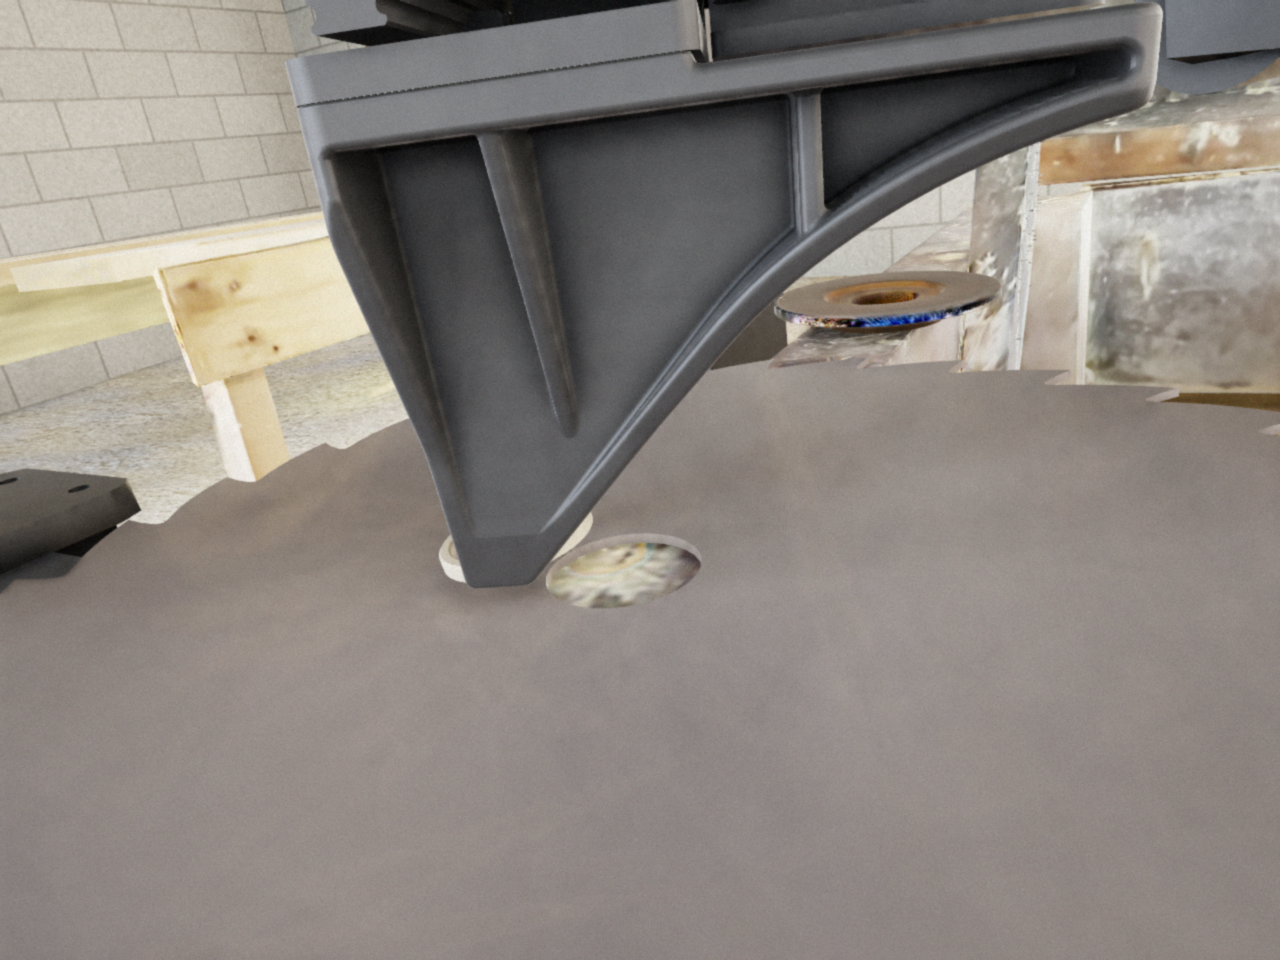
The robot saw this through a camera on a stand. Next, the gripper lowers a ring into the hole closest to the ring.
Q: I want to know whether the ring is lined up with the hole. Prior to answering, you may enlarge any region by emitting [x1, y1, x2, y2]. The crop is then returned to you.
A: [320, 330, 820, 830]
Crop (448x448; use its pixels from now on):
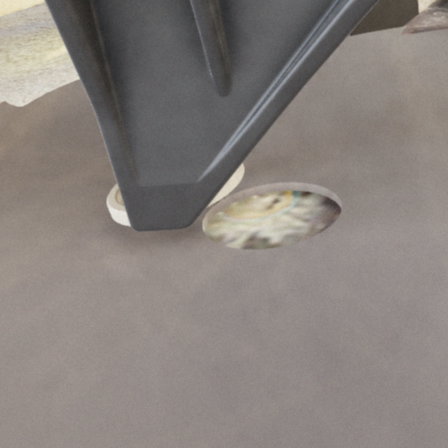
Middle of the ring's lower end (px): (178, 189)
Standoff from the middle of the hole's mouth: 7.1 mm
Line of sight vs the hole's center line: 63°
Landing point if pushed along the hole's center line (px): (184, 218)
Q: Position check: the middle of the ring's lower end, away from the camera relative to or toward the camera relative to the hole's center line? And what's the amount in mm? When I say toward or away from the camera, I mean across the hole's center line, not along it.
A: 5.8 mm away
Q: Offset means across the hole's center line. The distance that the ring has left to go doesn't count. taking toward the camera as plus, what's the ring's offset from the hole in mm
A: -5.8 mm
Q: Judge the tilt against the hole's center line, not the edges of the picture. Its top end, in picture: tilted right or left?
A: left
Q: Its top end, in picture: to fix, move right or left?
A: right
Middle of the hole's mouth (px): (271, 213)
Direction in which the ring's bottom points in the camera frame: [0.28, 0.89, 0.35]
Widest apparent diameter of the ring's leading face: 141 px
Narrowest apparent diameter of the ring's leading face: 52 px
